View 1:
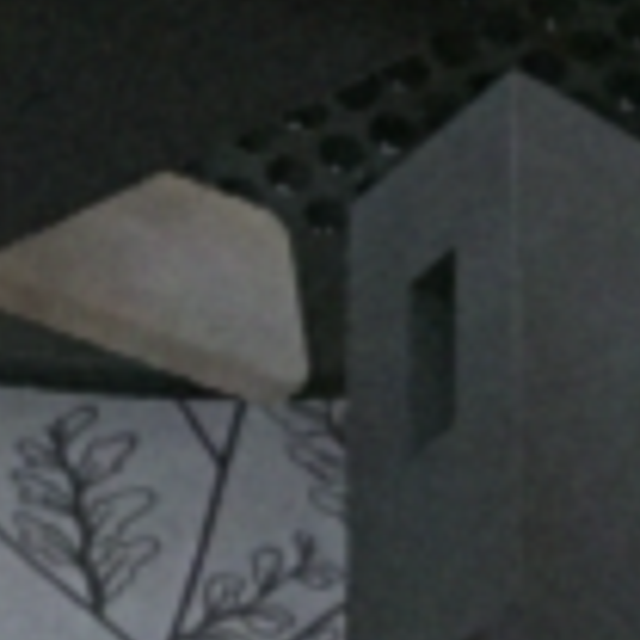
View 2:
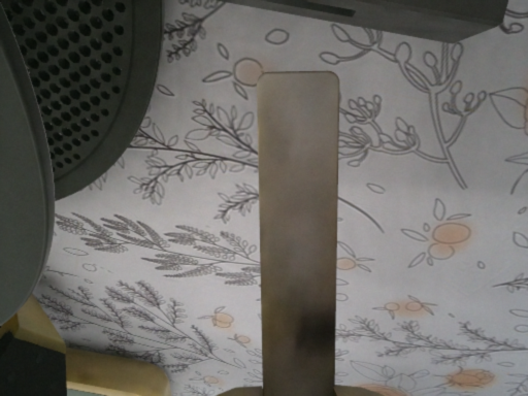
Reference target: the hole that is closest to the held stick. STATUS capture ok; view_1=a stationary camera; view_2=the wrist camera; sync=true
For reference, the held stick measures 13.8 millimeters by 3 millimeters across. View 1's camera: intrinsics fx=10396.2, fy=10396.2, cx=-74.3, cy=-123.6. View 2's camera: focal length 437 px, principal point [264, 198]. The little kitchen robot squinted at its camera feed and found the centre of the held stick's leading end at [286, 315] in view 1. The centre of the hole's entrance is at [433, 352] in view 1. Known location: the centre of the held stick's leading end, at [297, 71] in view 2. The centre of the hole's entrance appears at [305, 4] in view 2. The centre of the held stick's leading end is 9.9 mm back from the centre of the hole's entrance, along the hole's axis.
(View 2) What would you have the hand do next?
Swing the held stick's back end 11 degrees left, pivoting on its leading end. Turn it 2 degrees counterclockwise, as seen from its back end. Shift the held stick 0.8 mm left and 2.7 mm towards the camera. Then guide it straight in.
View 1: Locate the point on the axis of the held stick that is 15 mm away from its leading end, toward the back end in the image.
[104, 246]
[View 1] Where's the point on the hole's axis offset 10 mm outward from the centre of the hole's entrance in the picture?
[311, 283]
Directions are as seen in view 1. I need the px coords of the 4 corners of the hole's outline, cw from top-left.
[409, 283], [457, 243], [457, 422], [408, 462]
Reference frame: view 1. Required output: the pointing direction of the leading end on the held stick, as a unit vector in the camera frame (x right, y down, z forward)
[0.78, 0.31, 0.54]
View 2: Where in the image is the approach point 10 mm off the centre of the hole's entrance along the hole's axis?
[292, 70]
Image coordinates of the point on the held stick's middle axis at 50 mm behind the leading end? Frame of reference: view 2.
[298, 344]
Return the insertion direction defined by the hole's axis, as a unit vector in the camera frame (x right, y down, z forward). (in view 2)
[0.18, -0.96, -0.20]
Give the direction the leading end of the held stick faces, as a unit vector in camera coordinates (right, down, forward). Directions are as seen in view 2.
[-0.02, -0.98, -0.20]
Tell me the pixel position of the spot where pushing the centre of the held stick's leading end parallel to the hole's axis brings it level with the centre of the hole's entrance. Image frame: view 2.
[309, 9]
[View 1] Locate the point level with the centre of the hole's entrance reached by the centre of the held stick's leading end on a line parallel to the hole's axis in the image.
[406, 383]
